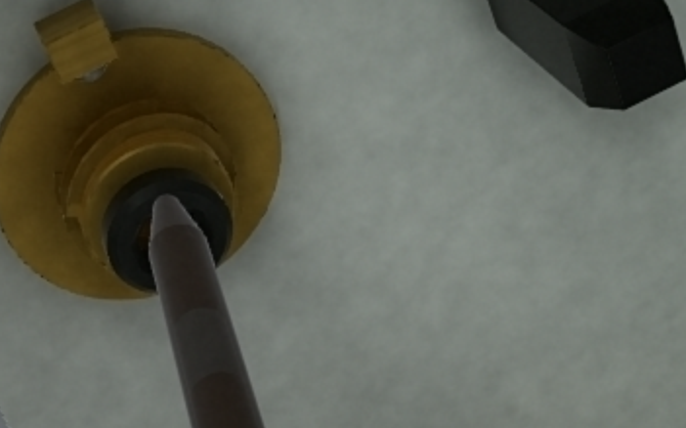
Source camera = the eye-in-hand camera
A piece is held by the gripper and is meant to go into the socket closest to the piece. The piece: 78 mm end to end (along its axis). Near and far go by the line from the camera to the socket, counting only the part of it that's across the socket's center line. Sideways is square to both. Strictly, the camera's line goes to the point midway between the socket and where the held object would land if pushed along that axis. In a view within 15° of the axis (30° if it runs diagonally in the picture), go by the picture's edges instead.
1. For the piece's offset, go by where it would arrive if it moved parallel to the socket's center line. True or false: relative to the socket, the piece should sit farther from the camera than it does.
True
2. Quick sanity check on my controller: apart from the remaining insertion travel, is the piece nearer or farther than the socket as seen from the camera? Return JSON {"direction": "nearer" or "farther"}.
{"direction": "nearer"}
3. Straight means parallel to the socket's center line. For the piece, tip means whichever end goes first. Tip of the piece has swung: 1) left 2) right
2
